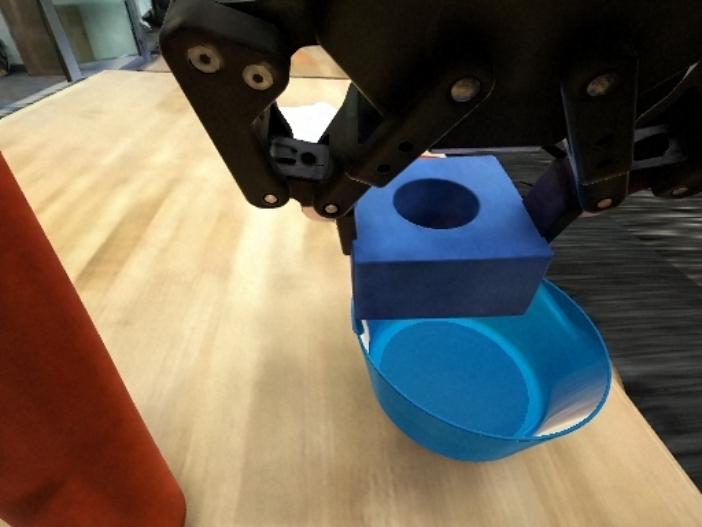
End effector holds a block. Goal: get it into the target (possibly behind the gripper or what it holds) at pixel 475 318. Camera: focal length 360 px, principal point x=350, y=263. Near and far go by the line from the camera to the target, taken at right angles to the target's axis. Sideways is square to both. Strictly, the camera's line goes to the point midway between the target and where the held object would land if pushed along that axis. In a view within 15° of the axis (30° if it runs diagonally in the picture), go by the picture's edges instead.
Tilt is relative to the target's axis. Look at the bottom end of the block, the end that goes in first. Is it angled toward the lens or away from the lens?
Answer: away
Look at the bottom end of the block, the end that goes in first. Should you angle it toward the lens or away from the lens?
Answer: toward
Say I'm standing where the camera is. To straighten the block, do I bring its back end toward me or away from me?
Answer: Away
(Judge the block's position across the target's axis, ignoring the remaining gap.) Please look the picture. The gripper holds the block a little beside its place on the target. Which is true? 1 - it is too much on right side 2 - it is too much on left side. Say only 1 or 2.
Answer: 2
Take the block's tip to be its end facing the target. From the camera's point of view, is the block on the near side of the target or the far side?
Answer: The far side.
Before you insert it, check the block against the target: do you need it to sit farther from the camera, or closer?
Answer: Closer
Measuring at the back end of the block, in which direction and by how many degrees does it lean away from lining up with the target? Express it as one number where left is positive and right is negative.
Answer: +2.4°
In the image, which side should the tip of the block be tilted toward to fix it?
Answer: Left
